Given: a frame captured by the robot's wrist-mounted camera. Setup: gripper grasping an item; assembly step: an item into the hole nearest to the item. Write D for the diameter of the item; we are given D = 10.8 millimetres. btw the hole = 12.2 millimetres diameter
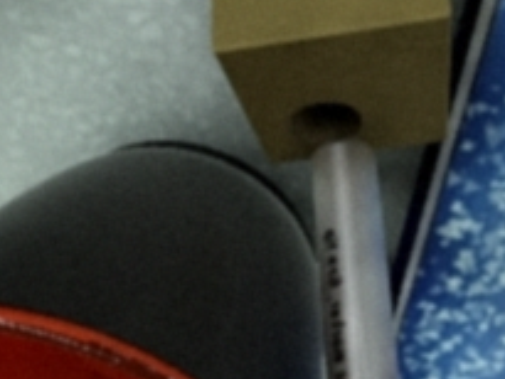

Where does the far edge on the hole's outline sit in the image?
(327, 143)

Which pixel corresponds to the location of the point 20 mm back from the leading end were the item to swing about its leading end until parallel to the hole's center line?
(352, 262)

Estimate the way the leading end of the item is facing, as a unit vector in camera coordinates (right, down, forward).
[-0.08, -0.92, 0.39]

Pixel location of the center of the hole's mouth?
(325, 124)

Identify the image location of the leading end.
(343, 152)

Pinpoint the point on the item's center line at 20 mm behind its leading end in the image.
(352, 262)

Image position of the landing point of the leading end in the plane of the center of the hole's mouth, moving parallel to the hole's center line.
(342, 140)

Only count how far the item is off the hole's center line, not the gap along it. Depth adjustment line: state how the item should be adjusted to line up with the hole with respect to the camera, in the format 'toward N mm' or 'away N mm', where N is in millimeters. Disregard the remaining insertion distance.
toward 5.4 mm

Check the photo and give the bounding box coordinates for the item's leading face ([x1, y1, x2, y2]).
[311, 135, 374, 168]

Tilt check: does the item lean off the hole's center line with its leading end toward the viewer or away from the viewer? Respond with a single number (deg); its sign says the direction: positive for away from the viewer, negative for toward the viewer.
0

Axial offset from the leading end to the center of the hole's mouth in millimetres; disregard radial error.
2.5 mm
